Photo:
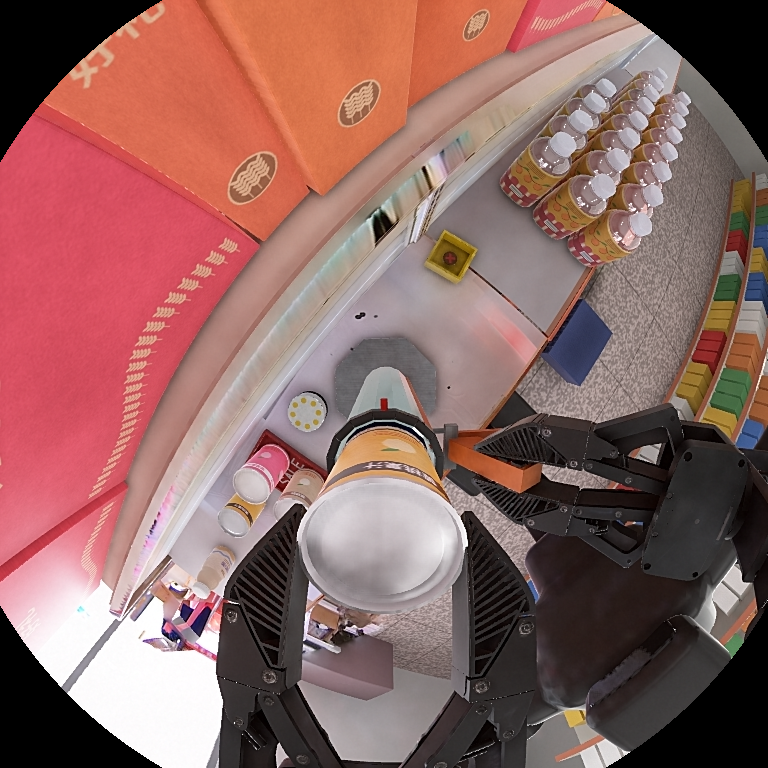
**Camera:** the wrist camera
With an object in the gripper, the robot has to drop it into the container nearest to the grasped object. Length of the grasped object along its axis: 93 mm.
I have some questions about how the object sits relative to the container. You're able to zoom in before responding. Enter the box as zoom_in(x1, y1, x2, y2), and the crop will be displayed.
zoom_in(240, 360, 570, 690)
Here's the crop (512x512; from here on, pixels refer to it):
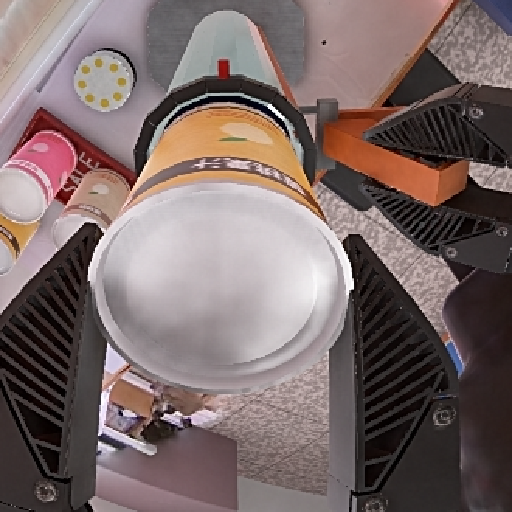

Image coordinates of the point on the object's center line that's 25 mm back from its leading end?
(223, 197)

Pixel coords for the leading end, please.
(224, 174)

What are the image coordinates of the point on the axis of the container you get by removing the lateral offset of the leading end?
(225, 173)

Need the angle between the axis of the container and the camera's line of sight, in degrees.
25°

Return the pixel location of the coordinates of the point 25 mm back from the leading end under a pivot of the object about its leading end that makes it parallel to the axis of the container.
(223, 204)

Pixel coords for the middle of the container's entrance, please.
(225, 167)

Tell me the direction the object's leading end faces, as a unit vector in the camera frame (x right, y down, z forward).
[0.01, -0.05, 1.00]

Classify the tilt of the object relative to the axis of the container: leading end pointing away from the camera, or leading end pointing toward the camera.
Away

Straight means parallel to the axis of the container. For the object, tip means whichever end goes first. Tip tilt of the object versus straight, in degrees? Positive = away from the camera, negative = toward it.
+7°

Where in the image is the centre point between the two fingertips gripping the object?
(222, 230)

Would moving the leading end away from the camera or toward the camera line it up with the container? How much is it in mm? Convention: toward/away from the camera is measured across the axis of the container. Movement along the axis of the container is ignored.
Toward, 0.4 mm

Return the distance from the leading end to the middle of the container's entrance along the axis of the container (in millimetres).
6.5 mm

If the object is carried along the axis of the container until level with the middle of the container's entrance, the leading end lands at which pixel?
(224, 168)
